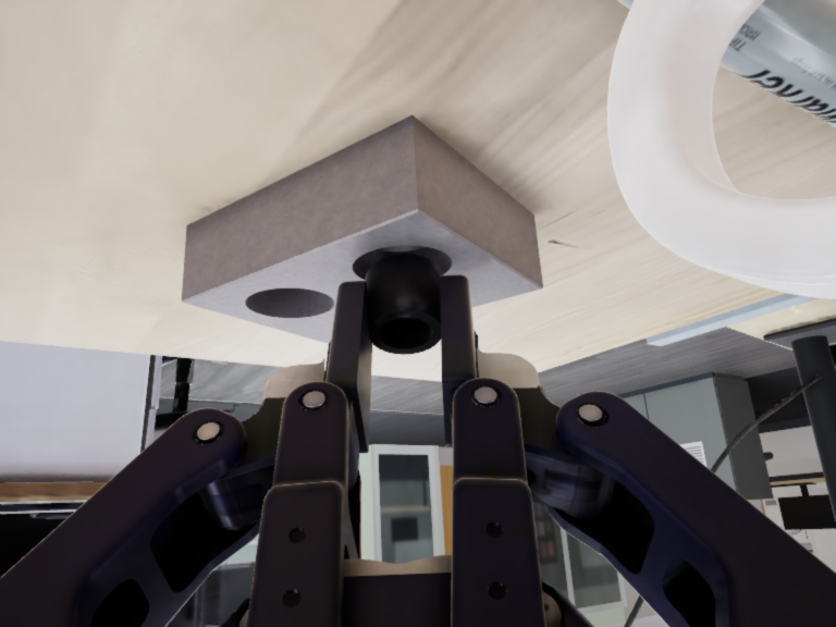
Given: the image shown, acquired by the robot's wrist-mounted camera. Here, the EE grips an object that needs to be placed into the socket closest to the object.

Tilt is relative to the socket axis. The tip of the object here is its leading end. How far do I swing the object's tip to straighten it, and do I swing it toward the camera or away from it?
19°, toward the camera
